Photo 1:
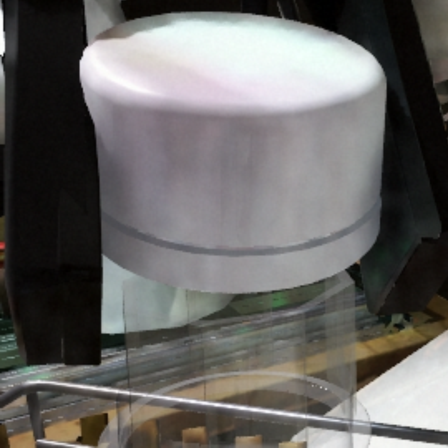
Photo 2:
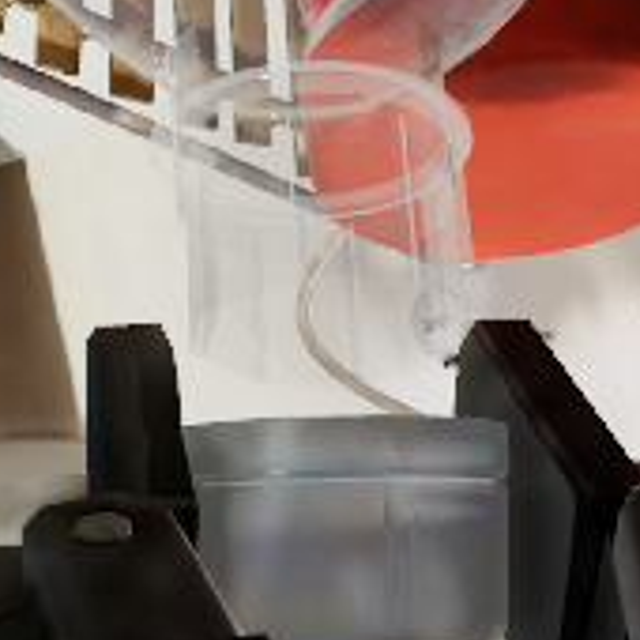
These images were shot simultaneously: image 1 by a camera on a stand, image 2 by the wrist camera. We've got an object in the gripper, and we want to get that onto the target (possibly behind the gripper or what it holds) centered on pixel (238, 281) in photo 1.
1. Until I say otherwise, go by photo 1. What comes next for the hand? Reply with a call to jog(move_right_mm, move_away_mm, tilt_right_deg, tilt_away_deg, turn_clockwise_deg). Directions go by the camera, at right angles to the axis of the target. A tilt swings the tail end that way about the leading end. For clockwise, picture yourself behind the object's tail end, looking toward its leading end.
jog(-0.3, 1.5, -3, 15, 0)
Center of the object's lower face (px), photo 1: (238, 215)
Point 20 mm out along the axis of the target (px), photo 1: (231, 112)
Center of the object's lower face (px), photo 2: (334, 429)
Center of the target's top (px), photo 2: (331, 335)
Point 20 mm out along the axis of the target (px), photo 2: (343, 550)
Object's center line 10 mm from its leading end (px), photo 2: (336, 542)
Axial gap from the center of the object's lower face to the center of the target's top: 0.008 m
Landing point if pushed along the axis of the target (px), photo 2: (329, 342)
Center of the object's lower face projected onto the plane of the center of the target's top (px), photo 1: (241, 285)
